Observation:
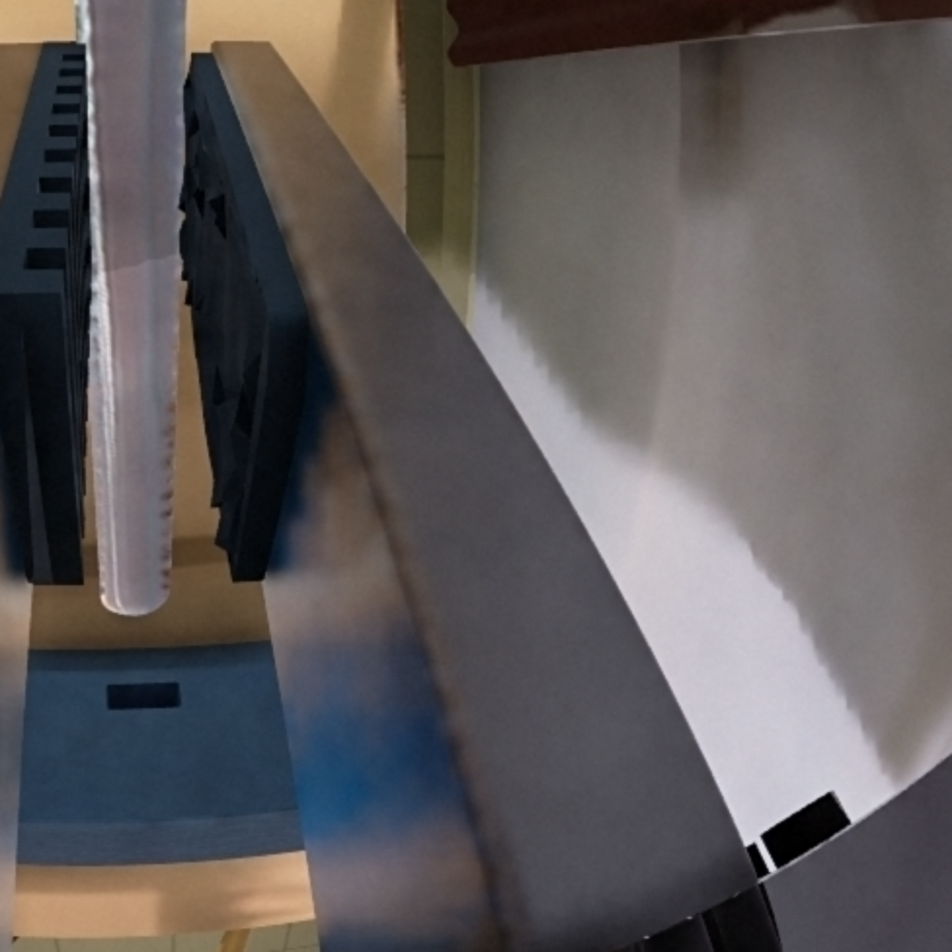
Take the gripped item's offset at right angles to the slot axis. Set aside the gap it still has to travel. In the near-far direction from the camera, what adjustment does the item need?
Move it farther from the camera.

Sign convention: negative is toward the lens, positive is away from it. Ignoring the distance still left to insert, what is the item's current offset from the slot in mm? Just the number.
-1.7

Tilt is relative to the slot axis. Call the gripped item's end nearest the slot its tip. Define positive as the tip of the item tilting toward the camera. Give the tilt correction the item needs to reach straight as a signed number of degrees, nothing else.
-2.6

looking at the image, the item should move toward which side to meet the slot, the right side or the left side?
the right side

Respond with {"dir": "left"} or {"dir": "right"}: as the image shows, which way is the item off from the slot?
{"dir": "left"}

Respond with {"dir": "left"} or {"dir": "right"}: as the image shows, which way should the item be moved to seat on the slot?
{"dir": "right"}
